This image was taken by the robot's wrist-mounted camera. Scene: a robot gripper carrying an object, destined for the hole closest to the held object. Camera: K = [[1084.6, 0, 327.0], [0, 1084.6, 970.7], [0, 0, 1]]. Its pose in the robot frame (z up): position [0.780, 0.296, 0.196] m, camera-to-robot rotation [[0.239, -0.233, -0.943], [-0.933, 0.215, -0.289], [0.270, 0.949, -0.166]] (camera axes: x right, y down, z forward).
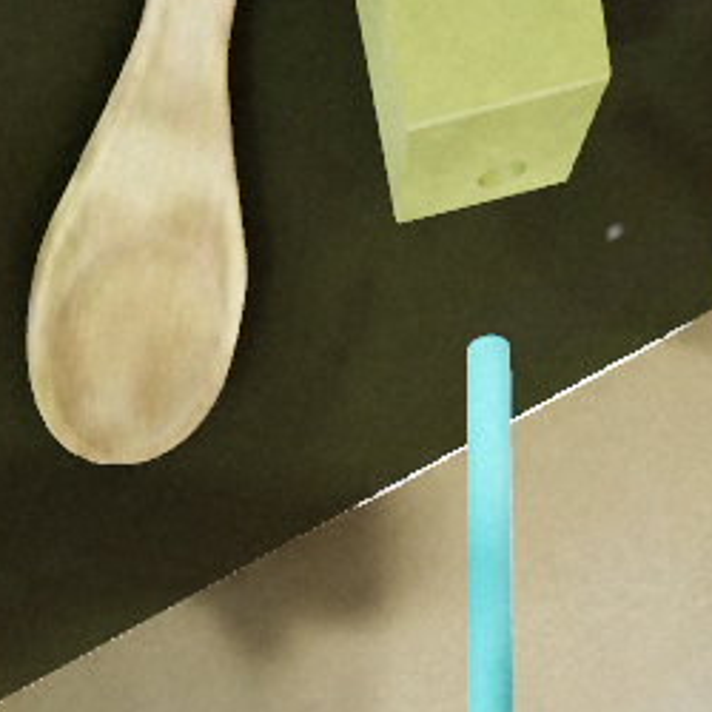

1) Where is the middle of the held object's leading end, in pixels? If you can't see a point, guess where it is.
[488, 346]

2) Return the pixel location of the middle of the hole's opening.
[502, 174]

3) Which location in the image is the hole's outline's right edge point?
[526, 166]

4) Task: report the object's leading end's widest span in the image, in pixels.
43 px

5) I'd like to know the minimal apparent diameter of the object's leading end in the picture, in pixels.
28 px

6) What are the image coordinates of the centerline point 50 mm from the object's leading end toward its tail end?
[490, 630]

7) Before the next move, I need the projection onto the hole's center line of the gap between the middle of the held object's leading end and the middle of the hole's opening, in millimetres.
24.2 mm

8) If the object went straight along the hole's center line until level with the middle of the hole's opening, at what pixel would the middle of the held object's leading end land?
[461, 187]

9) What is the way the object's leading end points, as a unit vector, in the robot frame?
[0.13, -0.25, -0.96]

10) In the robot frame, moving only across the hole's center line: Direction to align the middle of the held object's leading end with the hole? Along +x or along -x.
+x

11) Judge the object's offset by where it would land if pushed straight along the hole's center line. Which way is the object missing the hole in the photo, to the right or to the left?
It's missing it to the left.

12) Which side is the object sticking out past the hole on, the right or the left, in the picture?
left

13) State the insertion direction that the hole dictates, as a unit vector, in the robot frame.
[0.38, 0.06, -0.92]

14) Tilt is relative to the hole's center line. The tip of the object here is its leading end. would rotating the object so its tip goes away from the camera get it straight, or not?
no

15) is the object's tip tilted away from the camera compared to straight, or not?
yes

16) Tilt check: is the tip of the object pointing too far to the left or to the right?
right
